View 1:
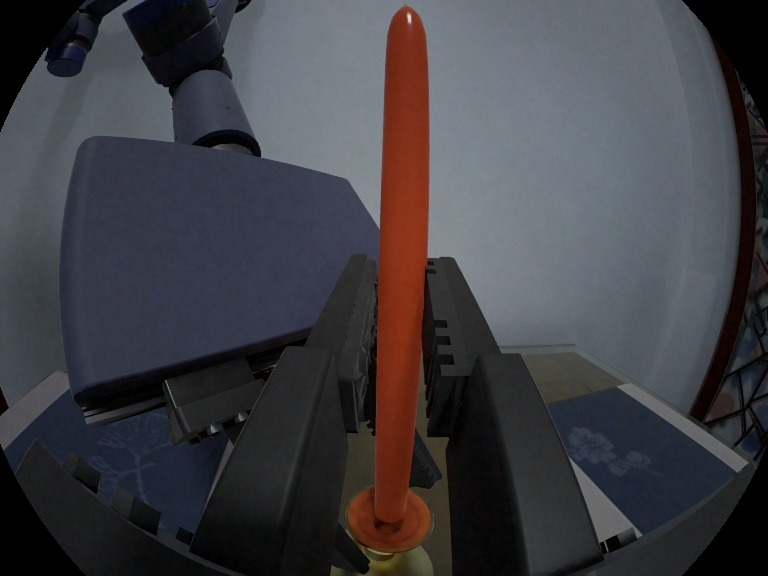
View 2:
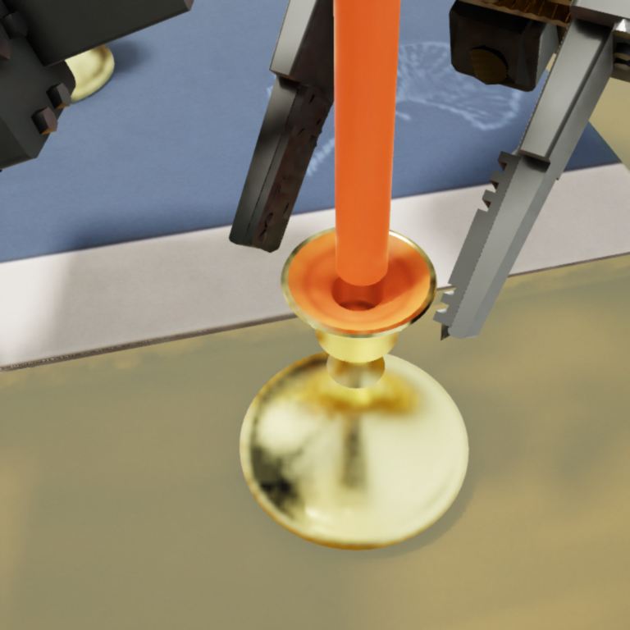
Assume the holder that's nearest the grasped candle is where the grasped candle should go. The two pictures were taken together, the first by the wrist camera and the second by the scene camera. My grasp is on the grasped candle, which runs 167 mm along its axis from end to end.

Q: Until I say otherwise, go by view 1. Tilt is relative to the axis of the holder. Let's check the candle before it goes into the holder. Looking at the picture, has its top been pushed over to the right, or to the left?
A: Left
